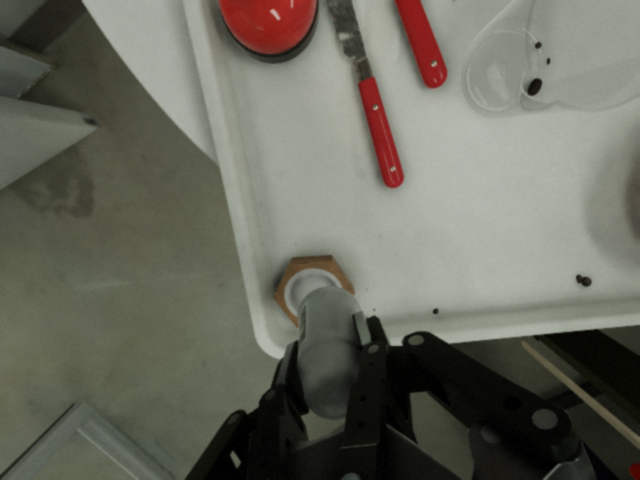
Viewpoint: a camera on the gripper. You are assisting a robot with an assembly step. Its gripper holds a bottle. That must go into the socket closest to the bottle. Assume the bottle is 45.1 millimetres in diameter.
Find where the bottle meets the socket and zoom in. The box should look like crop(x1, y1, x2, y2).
crop(210, 190, 460, 440)
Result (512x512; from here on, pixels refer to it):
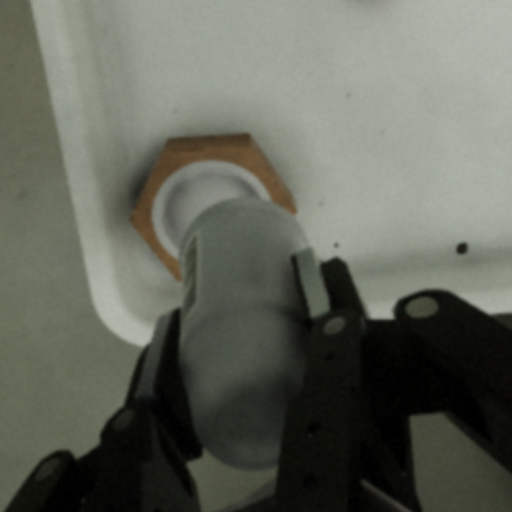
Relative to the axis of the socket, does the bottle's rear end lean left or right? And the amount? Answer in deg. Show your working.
Leading end at (244, 256)
50 mm back along its center line: (251, 357)
If it were straight, that would be at (249, 361)
The difference has a component of 1.4 px right
At about 3.86 px/mm, that's 1.4 / 3.86 = 0.4 mm
Its rear end leans asin(0.4 / 50) = 0° that way
So: 0°
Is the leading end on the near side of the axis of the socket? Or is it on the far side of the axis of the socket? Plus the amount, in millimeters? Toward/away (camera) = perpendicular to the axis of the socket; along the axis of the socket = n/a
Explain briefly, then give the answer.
Leading end at (244, 256), socket at (212, 217)
Gap along the axis ≈ 55.7 mm
Pushed straight in, it lands at (241, 186)
Its miss has a component of 30.5 px to the near side
Scale that way ≈ 2.04 px/mm
Offset = 30.5 / 2.04 = 15.0 mm
So: near side, 15.0 mm
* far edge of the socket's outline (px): (212, 262)
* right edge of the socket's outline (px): (264, 217)
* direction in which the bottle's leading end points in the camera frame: [0.00, -0.26, 0.97]
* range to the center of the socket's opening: 25.6 cm
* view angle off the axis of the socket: 28°
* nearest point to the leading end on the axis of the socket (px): (208, 292)
